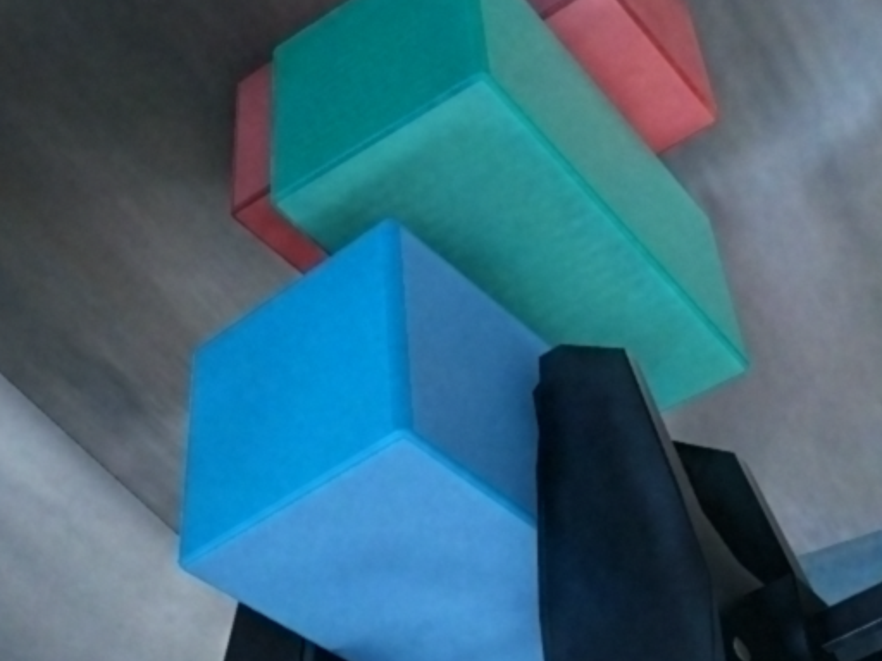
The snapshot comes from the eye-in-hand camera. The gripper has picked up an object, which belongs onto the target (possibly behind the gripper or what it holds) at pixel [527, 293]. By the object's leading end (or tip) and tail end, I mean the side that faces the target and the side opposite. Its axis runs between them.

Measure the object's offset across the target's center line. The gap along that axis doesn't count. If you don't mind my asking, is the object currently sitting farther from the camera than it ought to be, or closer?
farther

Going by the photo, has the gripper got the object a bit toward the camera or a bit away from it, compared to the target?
A bit away from the camera, 2.5 mm.

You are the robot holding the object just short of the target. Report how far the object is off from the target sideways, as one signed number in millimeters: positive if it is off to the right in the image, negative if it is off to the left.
-7.6 mm

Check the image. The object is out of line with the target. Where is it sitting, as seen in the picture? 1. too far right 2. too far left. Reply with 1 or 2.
2

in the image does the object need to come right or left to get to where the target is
right

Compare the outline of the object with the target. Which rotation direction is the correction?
Clockwise

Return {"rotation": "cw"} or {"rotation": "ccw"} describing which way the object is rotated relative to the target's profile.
{"rotation": "ccw"}
